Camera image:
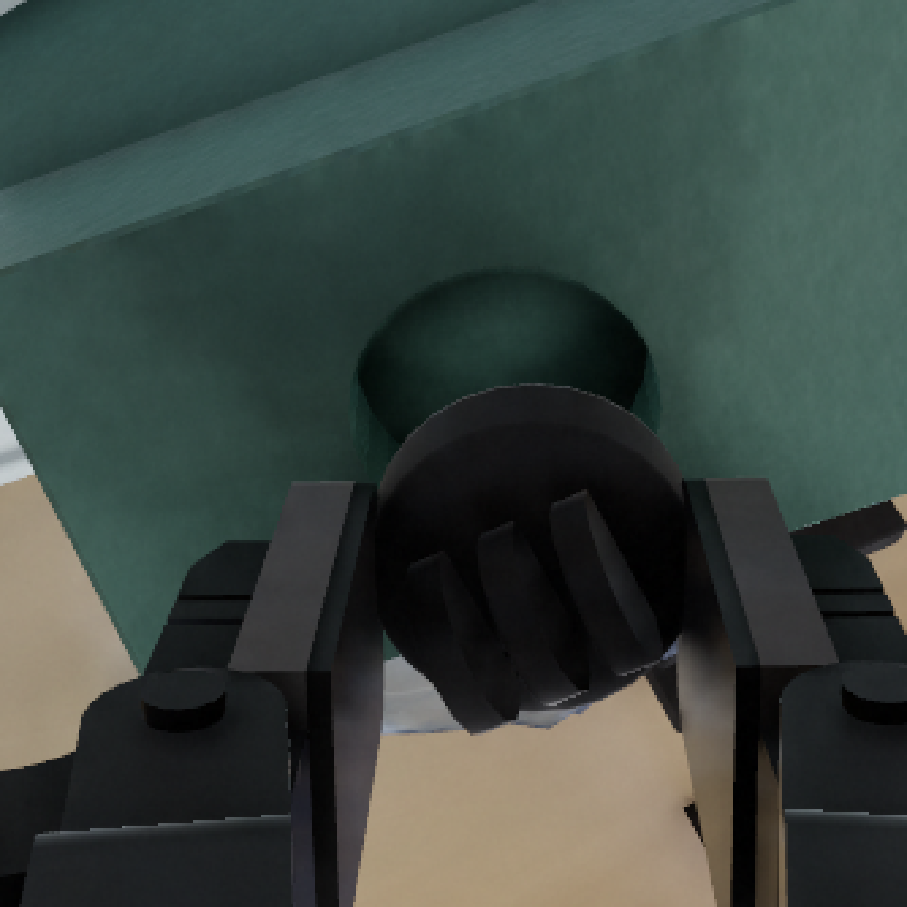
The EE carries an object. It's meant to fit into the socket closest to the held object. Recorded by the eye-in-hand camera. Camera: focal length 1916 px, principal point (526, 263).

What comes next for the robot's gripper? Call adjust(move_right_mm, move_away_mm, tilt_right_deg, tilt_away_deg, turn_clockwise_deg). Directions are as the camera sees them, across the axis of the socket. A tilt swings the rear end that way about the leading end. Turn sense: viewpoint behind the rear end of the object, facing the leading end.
adjust(-1.6, -5.3, 2, 0, 0)

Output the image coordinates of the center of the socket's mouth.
(505, 411)

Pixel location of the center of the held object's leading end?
(532, 522)

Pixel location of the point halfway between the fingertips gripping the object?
(530, 625)

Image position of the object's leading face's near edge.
(522, 379)

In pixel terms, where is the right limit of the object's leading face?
(691, 513)

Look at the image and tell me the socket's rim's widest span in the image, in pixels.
312 px

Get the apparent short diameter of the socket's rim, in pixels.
277 px

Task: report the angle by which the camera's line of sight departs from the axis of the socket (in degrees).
27°

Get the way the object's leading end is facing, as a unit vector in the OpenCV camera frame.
[-0.01, -0.38, 0.92]

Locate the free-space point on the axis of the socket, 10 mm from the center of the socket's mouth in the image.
(508, 465)

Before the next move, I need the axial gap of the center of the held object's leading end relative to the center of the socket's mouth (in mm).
11 mm

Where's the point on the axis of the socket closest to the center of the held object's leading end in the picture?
(509, 469)

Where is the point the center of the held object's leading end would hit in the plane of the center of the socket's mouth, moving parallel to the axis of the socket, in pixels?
(527, 462)

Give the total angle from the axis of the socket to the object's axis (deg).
2°
